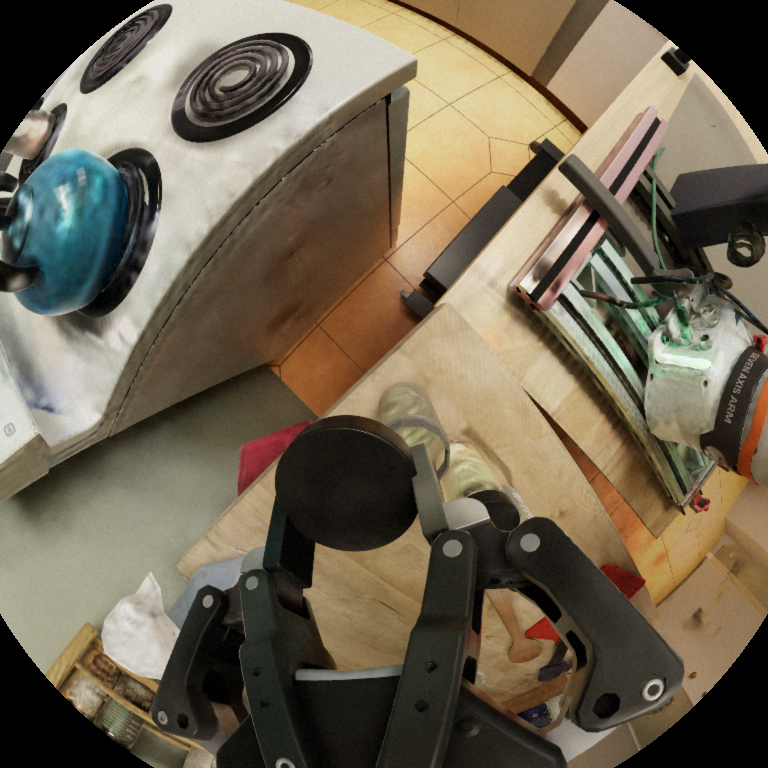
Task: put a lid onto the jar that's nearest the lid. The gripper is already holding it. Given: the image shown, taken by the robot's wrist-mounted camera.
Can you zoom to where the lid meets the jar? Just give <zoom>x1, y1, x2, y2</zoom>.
<zoom>200, 310, 520, 630</zoom>
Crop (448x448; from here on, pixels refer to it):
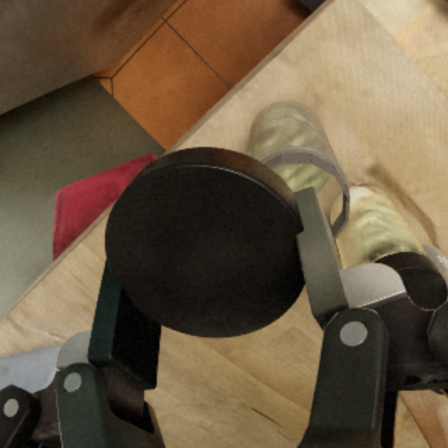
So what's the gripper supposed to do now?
Shift the lid 0.027 m right and 0.020 m to the far side. Then push it straight on.
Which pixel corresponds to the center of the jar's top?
[296, 210]
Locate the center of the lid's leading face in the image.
[210, 237]
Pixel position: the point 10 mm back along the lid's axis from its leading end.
[205, 257]
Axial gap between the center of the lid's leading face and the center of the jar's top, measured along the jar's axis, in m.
0.057 m
